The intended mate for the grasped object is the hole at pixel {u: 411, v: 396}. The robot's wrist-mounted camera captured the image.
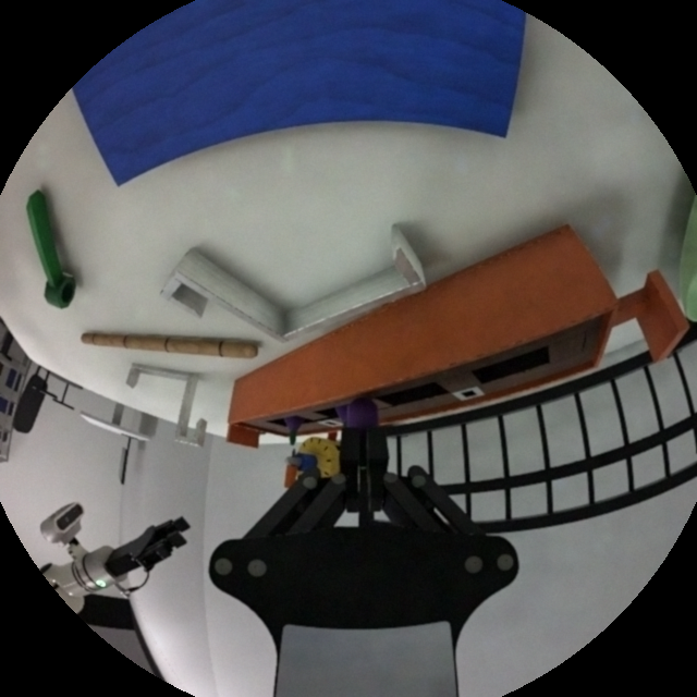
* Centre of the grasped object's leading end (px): [362, 402]
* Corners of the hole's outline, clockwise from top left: [370, 398], [434, 381], [451, 393], [392, 407]
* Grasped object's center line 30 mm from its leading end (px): [363, 459]
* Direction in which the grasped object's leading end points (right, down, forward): [0.02, -0.76, 0.65]
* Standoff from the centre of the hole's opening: 3 mm
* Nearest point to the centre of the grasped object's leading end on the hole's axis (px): [411, 402]
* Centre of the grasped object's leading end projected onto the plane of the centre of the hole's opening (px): [362, 395]
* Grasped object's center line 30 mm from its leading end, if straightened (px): [361, 462]
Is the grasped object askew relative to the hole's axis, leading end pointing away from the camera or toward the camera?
Away
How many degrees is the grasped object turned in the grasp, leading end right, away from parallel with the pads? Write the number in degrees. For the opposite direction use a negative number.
0.0
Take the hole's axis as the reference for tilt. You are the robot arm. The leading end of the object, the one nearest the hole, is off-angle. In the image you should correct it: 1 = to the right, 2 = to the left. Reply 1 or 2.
1
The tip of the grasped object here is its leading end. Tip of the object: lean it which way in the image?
Right
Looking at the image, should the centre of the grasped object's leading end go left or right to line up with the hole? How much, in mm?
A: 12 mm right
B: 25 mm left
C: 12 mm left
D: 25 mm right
D
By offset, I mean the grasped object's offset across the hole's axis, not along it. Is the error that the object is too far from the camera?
No
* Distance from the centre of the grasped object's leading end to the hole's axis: 25 mm
